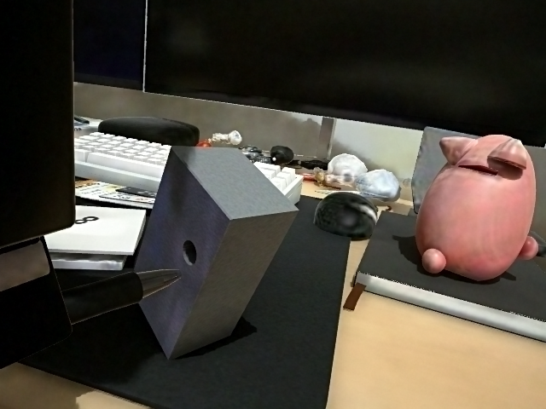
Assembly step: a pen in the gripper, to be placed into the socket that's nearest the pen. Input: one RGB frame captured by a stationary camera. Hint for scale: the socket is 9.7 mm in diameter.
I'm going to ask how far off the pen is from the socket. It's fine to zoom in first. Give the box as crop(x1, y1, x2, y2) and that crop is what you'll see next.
crop(110, 220, 220, 330)
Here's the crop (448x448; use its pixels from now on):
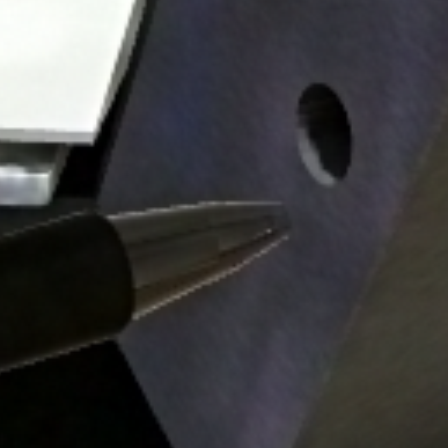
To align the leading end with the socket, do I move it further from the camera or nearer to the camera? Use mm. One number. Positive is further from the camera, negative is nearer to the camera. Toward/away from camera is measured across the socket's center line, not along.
-7.3
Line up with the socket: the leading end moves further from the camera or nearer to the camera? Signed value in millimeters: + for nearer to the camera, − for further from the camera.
+7.3
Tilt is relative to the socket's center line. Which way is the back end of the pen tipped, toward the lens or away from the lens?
Away from the lens
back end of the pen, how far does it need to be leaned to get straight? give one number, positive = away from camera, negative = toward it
-3°
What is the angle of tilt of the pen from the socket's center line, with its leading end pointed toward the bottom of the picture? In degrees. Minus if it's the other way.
-3
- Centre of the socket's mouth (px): (323, 134)
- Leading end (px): (281, 219)
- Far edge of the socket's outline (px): (297, 140)
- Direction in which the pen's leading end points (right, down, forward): [0.73, -0.14, 0.67]
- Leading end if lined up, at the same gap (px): (306, 137)
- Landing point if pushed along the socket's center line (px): (298, 215)
